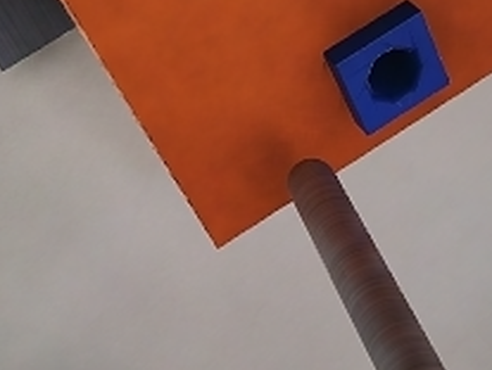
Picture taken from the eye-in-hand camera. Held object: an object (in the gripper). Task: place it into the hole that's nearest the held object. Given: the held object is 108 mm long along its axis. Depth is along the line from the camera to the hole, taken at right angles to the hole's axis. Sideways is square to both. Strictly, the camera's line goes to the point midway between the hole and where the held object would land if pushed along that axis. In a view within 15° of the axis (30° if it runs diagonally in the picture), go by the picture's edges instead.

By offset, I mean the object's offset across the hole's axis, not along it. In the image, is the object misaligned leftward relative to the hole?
Yes
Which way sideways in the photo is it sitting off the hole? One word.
left
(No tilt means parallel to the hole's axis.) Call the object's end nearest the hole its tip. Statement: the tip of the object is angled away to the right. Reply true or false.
true
